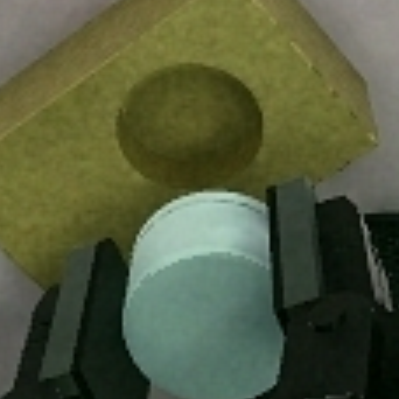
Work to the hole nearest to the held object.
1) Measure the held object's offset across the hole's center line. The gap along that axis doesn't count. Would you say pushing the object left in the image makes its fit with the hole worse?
No
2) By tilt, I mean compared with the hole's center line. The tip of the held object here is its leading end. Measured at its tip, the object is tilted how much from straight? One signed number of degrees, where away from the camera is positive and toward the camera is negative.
+7°
